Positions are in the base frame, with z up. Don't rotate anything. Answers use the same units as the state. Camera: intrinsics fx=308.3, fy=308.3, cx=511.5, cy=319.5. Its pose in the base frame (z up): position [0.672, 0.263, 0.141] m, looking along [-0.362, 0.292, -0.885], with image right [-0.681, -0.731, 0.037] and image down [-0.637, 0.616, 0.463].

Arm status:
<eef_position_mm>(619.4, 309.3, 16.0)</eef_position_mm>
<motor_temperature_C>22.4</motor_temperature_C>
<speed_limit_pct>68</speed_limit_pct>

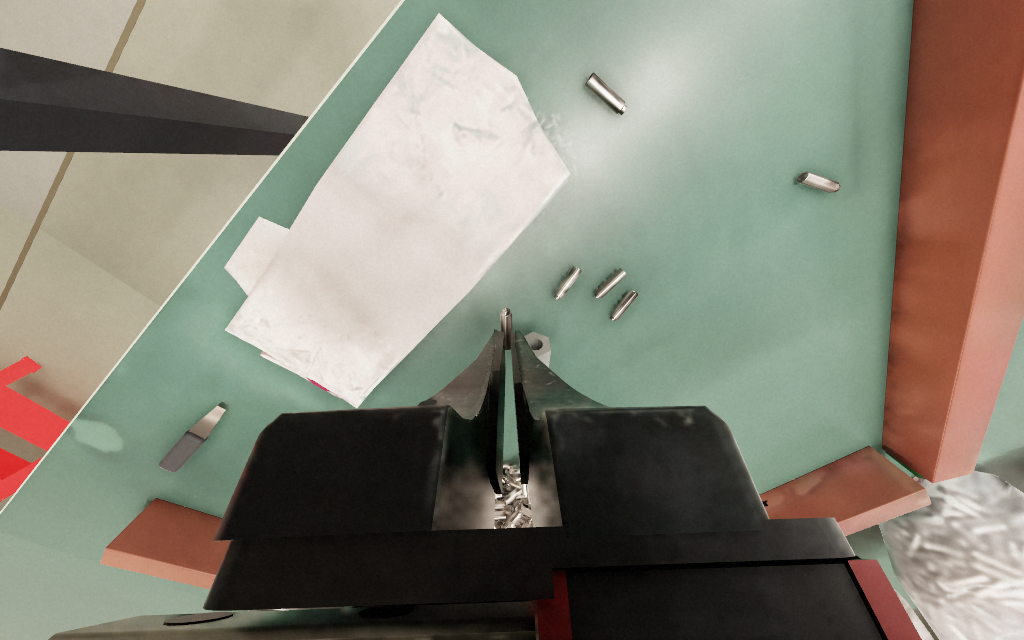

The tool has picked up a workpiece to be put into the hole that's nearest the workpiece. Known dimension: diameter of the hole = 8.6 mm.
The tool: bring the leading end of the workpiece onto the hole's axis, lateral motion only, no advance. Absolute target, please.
(611.4, 296.1, 5.9)
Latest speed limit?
68%
